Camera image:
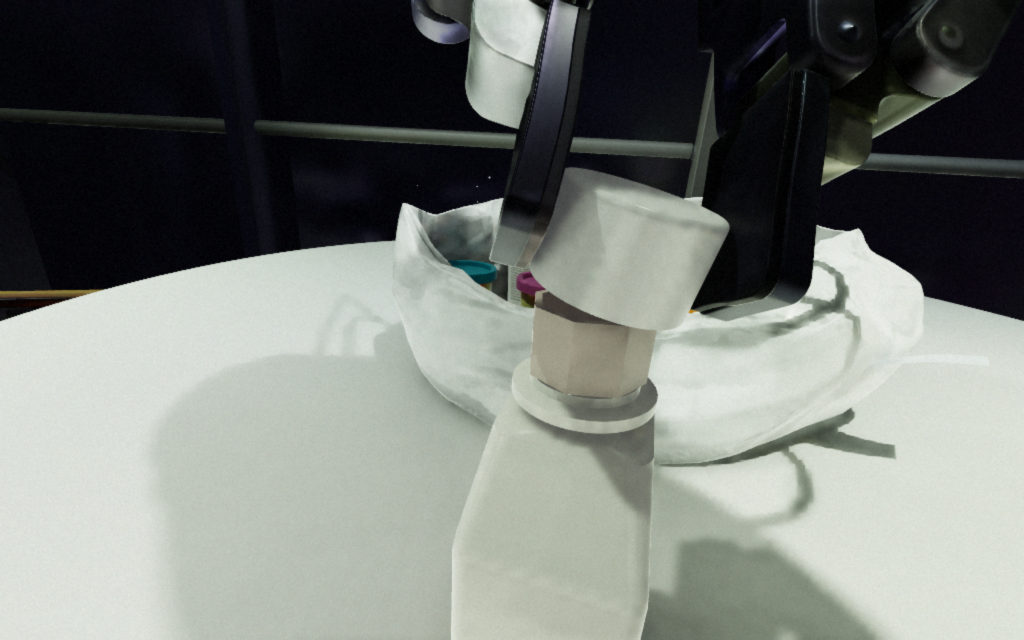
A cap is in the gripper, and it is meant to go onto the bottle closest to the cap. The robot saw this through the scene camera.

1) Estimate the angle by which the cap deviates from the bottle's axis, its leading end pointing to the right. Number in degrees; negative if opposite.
-13.4

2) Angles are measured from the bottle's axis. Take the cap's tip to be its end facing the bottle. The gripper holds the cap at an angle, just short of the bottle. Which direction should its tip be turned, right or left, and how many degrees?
Right, 13.4 degrees

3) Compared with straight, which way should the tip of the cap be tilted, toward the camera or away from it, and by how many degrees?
Toward the camera, 4.7°

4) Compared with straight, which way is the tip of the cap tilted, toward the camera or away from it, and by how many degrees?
Away from the camera, 4.7°

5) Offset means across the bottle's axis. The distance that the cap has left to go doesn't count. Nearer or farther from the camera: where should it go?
farther
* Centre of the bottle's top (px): (594, 302)
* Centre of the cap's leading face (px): (606, 287)
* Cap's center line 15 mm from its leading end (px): (637, 210)
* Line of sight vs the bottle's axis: 73.2°
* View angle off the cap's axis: 71.4°
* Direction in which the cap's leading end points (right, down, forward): [-0.26, 0.85, 0.45]
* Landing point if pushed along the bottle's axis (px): (603, 306)
